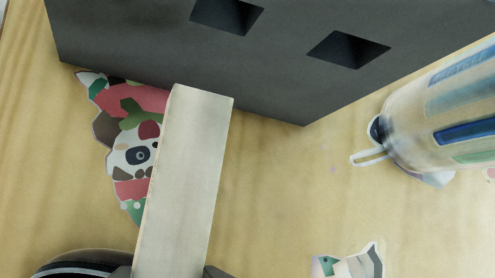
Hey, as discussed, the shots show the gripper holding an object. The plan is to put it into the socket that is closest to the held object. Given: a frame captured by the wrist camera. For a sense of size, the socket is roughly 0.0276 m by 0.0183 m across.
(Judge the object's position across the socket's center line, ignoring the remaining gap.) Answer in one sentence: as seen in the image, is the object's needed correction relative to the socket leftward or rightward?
Its needed correction is rightward.

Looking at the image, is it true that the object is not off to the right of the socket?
Yes

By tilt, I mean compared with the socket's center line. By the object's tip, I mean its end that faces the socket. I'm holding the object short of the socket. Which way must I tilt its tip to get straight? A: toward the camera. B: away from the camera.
A

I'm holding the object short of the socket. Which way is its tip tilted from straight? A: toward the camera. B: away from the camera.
B

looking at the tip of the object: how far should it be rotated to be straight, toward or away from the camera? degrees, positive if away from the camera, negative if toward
-2°

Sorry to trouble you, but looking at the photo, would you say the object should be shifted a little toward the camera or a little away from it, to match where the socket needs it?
away
